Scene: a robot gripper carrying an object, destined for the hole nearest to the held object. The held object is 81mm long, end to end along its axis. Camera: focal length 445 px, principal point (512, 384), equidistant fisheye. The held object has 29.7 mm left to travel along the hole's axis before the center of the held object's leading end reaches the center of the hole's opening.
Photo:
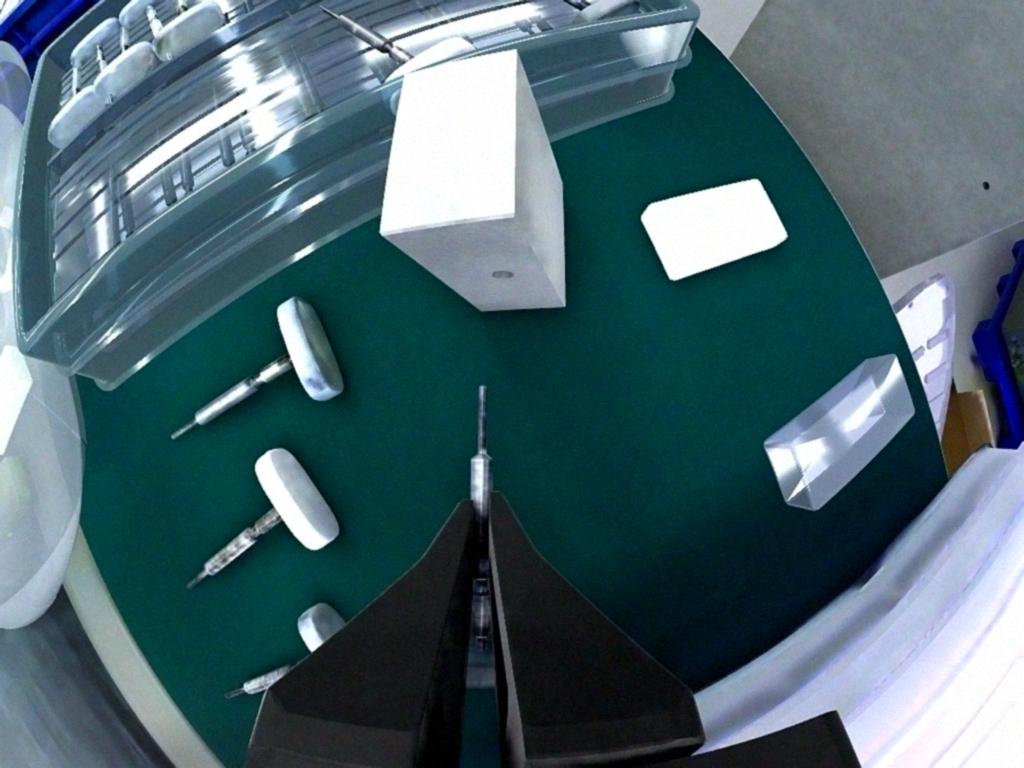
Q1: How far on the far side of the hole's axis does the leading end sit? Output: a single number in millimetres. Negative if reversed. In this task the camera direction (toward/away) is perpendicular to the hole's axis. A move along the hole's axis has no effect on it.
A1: 2
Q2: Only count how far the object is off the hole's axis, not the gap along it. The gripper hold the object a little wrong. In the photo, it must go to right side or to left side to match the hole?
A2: Right side
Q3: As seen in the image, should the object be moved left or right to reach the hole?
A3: Right
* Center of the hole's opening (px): (502, 274)
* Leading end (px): (483, 385)
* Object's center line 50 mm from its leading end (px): (481, 573)
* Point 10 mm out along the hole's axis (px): (501, 310)
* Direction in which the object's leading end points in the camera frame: [0.01, -0.99, 0.12]
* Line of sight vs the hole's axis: 70°
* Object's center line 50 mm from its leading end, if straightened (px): (481, 572)
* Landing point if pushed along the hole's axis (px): (485, 276)
